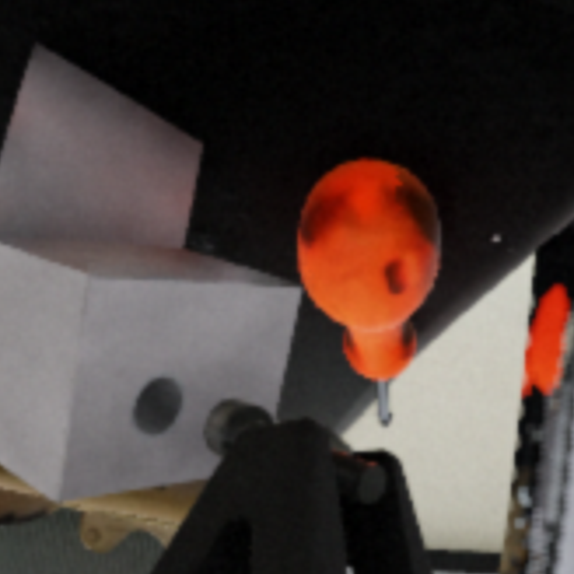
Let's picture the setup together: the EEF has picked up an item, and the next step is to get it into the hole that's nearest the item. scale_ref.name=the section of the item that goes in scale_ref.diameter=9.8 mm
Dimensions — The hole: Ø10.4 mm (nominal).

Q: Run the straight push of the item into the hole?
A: No. Tilt the item's back end 3° down in the image and 11° farther from the camera, pivoting on its leading end. Shift the item 1.9 mm down in the image and 3.6 mm closer to the camera. Then guide it straight in.
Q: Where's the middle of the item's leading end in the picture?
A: [226, 426]
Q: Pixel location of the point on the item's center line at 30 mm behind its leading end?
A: [358, 478]
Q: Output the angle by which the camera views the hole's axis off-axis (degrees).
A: 45°
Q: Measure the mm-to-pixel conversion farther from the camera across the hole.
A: 4.3
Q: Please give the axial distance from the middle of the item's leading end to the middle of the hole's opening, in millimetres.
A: 12.0 mm
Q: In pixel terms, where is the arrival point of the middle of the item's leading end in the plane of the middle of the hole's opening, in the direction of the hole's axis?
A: [177, 403]
